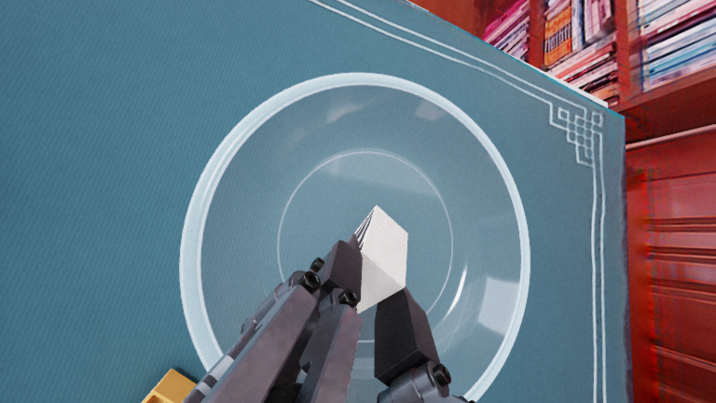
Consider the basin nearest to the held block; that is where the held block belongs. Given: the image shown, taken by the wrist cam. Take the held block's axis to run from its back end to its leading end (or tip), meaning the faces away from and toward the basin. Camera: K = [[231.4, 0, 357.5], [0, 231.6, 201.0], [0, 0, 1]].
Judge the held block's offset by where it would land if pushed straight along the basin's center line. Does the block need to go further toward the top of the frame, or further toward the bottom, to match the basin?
Further toward the top
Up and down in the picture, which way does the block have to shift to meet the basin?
Up
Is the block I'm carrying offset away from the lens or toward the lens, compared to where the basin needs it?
It's offset toward the lens.
